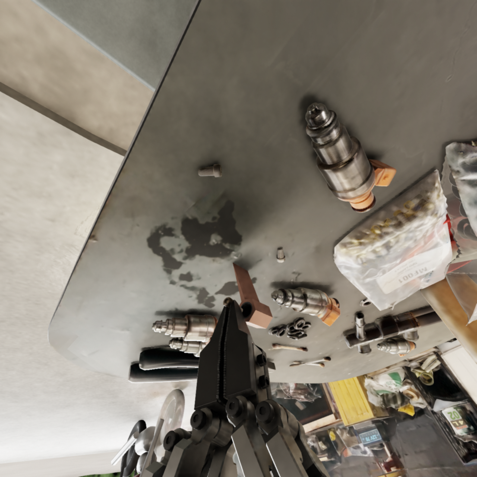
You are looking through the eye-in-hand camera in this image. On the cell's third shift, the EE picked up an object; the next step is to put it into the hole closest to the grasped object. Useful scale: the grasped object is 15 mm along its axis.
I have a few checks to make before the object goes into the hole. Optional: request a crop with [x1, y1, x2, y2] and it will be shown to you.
[200, 270, 300, 370]
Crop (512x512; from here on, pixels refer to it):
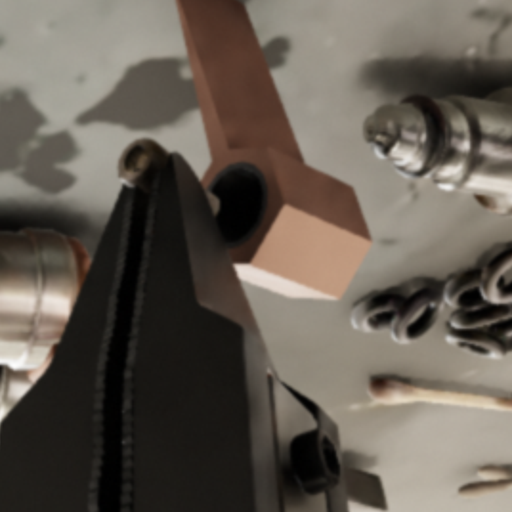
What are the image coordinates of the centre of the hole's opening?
(233, 204)
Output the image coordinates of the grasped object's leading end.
(211, 211)
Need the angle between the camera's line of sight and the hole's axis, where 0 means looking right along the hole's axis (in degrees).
44°
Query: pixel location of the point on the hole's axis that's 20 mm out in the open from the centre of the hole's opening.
(124, 159)
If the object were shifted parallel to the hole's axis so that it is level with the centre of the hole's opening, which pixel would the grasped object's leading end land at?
(223, 216)
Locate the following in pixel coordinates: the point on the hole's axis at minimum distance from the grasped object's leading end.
(221, 199)
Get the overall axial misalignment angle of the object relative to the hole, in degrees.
9°
